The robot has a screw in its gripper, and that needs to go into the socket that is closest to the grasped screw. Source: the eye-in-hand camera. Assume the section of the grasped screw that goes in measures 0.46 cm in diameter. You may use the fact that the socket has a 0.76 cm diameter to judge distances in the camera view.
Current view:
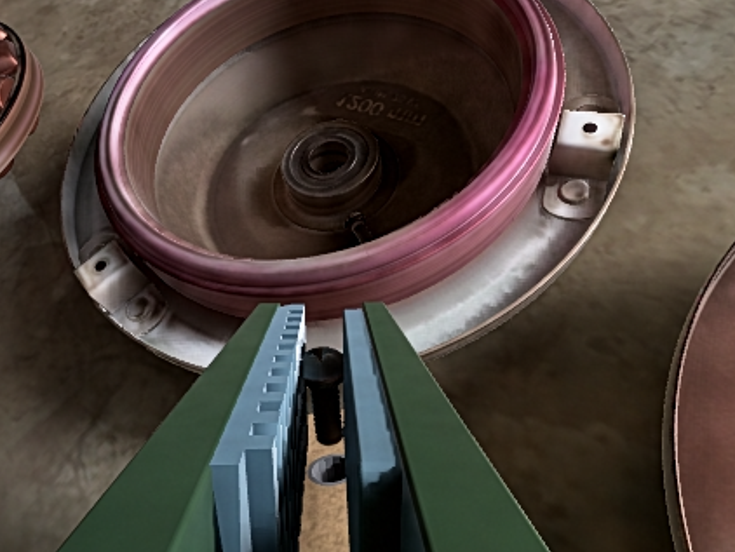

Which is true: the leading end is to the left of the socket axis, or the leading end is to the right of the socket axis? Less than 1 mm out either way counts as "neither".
neither
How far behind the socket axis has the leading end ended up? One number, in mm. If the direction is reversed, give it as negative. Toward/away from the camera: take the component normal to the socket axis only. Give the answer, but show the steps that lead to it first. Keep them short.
Leading end at (329, 438), socket at (332, 469)
Gap along the axis ≈ 9.7 mm
Pushed straight in, it lands at (336, 485)
Its miss has a component of 16.5 px toward the viewer
Scale that way ≈ 3.47 px/mm
Offset = 16.5 / 3.47 = 4.8 mm
=> -4.8
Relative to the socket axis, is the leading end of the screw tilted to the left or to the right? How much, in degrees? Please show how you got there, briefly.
Leading end at (329, 438)
10 mm back along its center line: (324, 387)
If it were straight, that would be at (322, 385)
The difference has a component of 1.7 px to the right
At about 6.27 px/mm, that's 1.7 / 6.27 = 0.3 mm
Its tail end leans asin(0.3 / 10) = 2° that way, so its leading end points to the left
=> Left, 2 degrees
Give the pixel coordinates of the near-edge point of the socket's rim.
(334, 482)
